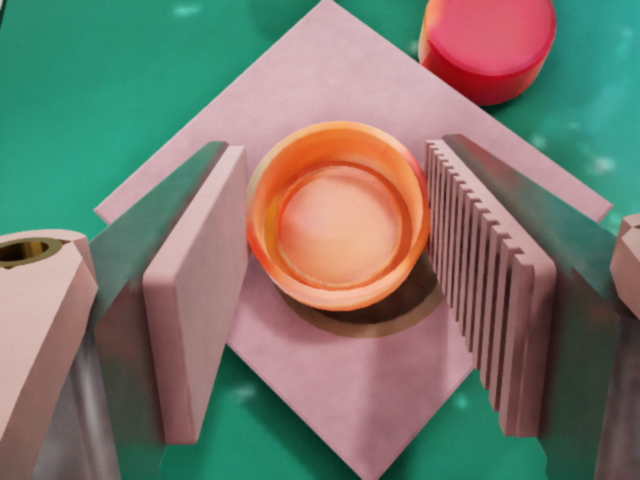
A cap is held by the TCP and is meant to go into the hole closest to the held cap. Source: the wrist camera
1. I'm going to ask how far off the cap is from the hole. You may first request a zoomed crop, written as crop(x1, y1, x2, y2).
crop(160, 110, 510, 460)
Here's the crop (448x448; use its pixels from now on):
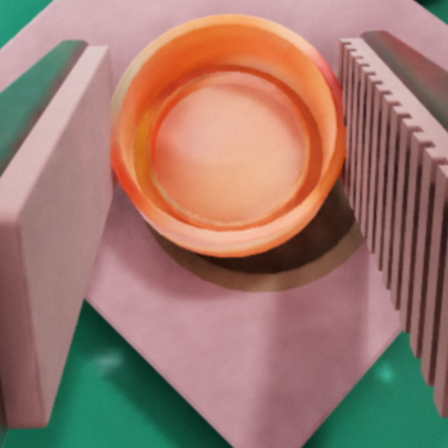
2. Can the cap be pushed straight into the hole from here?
Not yet. Tilt the cap's tail end 4° left, pivoting on its bottom. Move the cap 4.7 mm right and 1.2 mm toward the camera. Then slide it straight in.
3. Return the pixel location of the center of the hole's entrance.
x=259, y=166
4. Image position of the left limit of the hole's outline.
x=150, y=173
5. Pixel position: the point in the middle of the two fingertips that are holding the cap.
x=225, y=110
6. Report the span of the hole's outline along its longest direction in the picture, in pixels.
218 px
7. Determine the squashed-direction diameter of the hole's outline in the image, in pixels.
205 px
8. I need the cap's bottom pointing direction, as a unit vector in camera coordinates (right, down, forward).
[0.00, 0.30, 0.95]
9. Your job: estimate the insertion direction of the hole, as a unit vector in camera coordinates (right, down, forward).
[0.07, 0.32, 0.95]
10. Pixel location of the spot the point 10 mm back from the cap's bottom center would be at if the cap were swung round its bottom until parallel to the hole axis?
x=224, y=131
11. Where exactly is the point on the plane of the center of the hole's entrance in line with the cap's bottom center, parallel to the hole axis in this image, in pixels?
x=228, y=161
